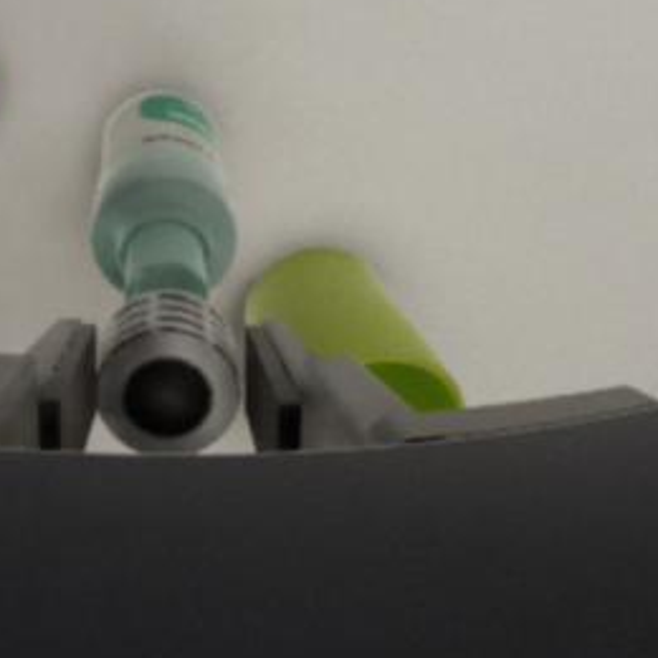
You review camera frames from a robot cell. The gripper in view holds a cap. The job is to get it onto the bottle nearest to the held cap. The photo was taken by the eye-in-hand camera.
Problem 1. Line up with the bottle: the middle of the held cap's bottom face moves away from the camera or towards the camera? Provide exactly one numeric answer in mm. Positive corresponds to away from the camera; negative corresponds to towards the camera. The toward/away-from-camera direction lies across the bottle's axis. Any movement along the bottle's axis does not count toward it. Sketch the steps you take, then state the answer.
Leading end at (167, 352), bottle at (166, 298)
Gap along the axis ≈ 29.7 mm
Pushed straight on, it lands at (164, 281)
Its miss has a component of 17.2 px towards the camera
Scale that way ≈ 3.57 px/mm
Offset = 17.2 / 3.57 = 4.8 mm
Answer: 4.8
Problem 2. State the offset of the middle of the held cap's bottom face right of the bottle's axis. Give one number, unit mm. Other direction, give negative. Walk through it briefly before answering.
Leading end at (167, 352), bottle at (166, 298)
Gap along the axis ≈ 29.7 mm
Pushed straight on, it lands at (164, 281)
Its miss has a component of 1.1 px left
Scale that way ≈ 4.2 px/mm
Offset = 1.1 / 4.2 = 0.3 mm
Answer: -0.3
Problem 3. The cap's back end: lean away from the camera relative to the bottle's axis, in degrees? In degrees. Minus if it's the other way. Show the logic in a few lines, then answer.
If it were straight, the cap would be seen about 35° from end-on
It's seen about 20° from end-on
Its back end leans 35 - 20 = 15° towards the camera, so its leading end points away from the camera
Answer: -15
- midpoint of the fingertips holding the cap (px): (170, 368)
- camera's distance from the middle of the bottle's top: 18.5 cm
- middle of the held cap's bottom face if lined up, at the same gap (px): (169, 371)
